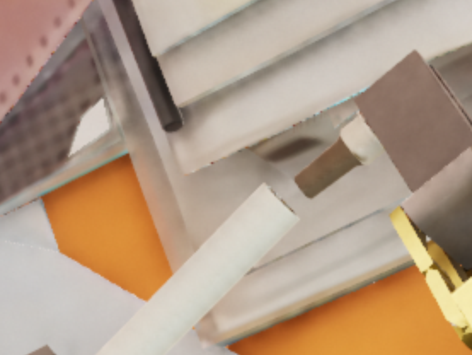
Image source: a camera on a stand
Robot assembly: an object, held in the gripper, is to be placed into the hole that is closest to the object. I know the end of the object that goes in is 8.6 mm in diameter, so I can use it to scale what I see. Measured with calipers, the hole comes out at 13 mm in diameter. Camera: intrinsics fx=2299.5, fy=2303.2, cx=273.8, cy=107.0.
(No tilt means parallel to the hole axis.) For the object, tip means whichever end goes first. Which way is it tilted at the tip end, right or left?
left
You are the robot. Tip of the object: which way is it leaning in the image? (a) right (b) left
b
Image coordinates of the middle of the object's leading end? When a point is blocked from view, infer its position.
[301, 189]
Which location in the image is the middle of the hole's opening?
[281, 200]
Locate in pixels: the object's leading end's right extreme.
[310, 200]
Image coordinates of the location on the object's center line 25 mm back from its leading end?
[369, 135]
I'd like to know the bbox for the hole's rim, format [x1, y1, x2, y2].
[265, 185, 297, 216]
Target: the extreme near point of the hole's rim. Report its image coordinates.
[280, 201]
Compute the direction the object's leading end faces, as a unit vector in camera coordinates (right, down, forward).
[-0.78, 0.62, 0.12]
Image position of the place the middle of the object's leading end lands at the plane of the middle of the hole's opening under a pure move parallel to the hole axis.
[286, 204]
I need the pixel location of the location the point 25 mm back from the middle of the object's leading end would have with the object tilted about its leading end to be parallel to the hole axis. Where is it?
[362, 127]
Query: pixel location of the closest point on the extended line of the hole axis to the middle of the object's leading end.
[297, 185]
